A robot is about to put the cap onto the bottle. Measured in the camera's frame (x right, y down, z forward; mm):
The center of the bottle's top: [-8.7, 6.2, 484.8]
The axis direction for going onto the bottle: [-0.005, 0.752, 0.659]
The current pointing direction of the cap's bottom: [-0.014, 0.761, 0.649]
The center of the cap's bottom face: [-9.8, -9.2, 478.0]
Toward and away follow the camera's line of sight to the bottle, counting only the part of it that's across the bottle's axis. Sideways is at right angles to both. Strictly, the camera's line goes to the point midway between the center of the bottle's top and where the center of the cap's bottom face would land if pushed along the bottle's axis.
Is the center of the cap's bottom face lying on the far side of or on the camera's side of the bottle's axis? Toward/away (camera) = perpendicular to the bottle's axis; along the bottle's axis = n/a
far side

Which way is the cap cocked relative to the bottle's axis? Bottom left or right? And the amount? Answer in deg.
left, 1°

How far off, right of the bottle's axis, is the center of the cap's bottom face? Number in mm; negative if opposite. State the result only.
-1

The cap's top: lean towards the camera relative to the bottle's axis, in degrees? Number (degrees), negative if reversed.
-1
